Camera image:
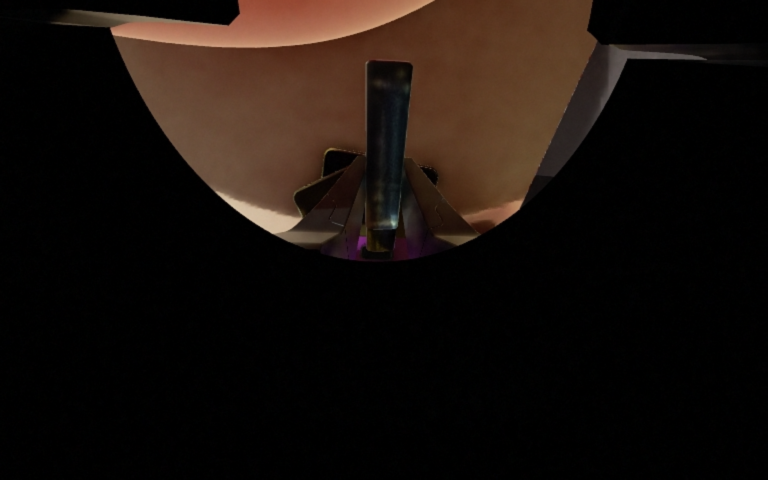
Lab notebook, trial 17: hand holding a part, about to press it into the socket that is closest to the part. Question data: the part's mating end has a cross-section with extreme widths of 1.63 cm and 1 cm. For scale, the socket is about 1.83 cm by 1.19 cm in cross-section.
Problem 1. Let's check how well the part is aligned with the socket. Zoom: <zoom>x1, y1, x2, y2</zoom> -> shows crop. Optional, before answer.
<zoom>310, 160, 460, 310</zoom>
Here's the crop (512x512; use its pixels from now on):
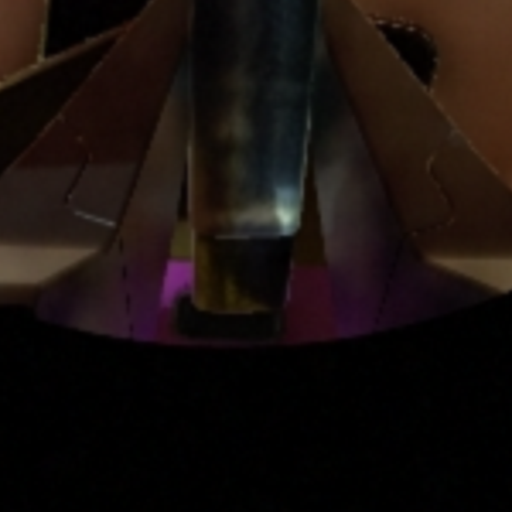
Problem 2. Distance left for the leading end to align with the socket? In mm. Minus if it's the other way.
+2
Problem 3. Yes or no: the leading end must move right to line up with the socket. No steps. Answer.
No
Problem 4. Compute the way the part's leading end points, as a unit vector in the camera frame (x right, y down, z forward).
[-0.05, 0.78, 0.62]
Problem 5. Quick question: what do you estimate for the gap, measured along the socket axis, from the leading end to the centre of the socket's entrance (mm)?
6 mm
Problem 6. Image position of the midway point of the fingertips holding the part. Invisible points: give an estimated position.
(243, 20)
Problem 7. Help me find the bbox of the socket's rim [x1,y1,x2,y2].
[176, 292, 279, 340]
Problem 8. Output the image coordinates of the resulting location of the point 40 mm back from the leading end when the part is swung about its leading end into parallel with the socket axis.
(248, 87)
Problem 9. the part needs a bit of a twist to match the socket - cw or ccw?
cw
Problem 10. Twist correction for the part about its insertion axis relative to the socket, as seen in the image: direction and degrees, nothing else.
clockwise 5°
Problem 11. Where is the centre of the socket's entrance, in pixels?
(228, 316)
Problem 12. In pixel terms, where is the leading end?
(239, 297)
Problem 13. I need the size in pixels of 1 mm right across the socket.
5.6
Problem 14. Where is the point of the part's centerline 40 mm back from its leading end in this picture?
(250, 84)
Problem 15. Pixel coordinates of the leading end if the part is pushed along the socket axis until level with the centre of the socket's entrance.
(238, 324)
